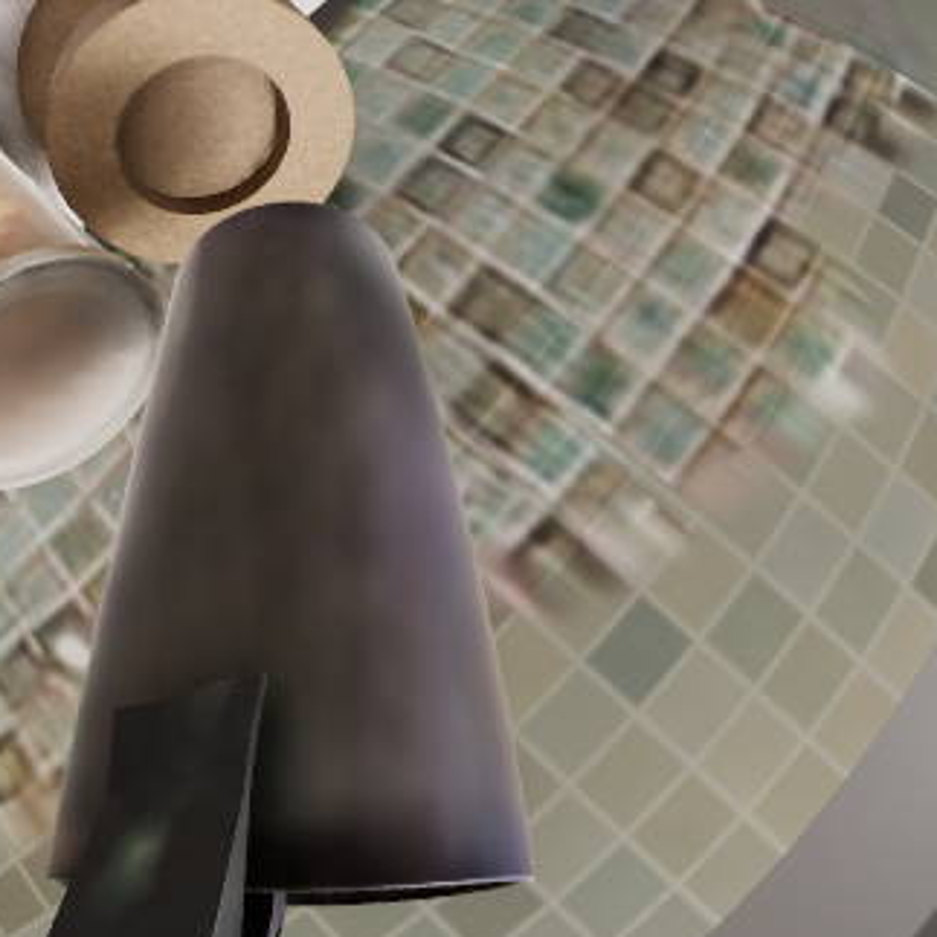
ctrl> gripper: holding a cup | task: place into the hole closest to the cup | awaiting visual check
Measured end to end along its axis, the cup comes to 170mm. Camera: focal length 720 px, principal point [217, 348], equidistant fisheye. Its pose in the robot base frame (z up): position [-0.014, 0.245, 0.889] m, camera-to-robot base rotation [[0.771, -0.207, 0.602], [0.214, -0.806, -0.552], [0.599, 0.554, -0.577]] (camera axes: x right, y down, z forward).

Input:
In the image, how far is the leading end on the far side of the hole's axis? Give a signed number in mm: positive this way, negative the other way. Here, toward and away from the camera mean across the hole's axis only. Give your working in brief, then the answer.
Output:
Leading end at [286, 292], hole at [203, 139]
Gap along the axis ≈ 101.6 mm
Pushed straight in, it lands at [234, 145]
Its miss has a component of 15.3 px away from the camera
Scale that way ≈ 2.05 px/mm
Offset = 15.3 / 2.05 = 7.5 mm
Answer: 7.5
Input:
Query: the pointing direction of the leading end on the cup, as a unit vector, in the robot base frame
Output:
[0.61, 0.18, -0.77]
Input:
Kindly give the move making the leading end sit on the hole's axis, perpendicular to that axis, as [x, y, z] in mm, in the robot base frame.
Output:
[-12.1, 0.8, -6.3]
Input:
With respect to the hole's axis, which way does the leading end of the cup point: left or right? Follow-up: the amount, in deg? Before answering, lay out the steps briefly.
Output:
Leading end at [286, 292]
50 mm back along its center line: [288, 413]
If it were straight, that would be at [325, 409]
The difference has a component of 36.0 px left
At about 3.75 px/mm, that's 36.0 / 3.75 = 9.6 mm
Its rear end leans asin(9.6 / 50) = 11° that way, so its leading end points right
Answer: 11° right
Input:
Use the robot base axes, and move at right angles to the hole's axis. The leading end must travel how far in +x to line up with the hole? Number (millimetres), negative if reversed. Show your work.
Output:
Move right ≈ -11.4 mm, along [0.74, 0.49, 0.46]
Move away from the camera ≈ -7.5 mm, along [0.49, -0.86, 0.14]
x: -11.4 × 0.74 + -7.5 × 0.49 = -12.1 mm
Answer: -12.1
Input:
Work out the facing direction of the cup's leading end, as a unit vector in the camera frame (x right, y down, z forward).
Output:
[0.05, -0.70, 0.71]
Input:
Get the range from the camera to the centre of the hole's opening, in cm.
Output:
30.8 cm
